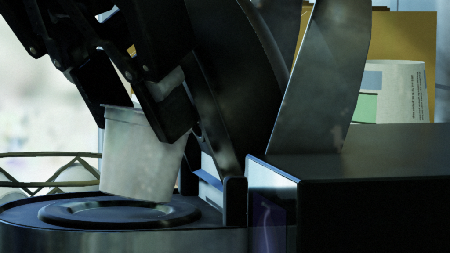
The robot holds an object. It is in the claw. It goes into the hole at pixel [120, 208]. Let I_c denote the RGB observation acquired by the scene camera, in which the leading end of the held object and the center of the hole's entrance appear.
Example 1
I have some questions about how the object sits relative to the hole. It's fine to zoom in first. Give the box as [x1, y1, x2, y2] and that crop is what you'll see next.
[0, 23, 230, 253]
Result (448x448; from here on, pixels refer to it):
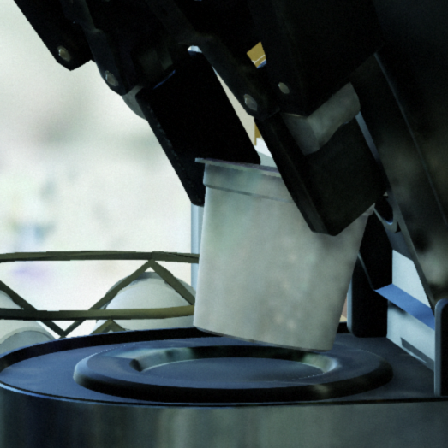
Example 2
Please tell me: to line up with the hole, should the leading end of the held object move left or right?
left
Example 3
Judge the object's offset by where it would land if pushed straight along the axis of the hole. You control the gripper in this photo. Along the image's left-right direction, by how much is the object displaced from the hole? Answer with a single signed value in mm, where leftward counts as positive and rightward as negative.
-7.3 mm
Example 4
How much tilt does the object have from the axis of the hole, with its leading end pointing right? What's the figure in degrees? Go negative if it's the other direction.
-10.1
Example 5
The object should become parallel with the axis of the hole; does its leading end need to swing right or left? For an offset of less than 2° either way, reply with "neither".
right
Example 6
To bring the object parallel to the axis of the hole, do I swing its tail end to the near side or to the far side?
near side
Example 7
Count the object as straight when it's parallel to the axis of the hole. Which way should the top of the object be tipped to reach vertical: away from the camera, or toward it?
toward
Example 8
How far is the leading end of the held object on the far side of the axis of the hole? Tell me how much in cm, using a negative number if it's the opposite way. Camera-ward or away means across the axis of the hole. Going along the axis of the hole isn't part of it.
-1.33
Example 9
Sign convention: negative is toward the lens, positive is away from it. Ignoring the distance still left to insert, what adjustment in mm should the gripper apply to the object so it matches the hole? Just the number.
13.3
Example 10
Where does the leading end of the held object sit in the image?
(262, 339)
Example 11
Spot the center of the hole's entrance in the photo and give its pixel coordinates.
(234, 362)
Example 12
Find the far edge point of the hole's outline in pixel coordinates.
(234, 344)
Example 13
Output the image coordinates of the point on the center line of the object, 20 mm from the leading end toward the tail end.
(275, 264)
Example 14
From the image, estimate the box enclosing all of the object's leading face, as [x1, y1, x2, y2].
[192, 326, 331, 352]
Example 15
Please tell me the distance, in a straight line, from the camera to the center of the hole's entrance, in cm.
71.4 cm
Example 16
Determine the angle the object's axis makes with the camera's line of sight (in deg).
86.1
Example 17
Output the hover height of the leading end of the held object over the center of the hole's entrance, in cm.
0.83
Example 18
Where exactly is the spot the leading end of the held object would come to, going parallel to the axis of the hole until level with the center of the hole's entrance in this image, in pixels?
(262, 370)
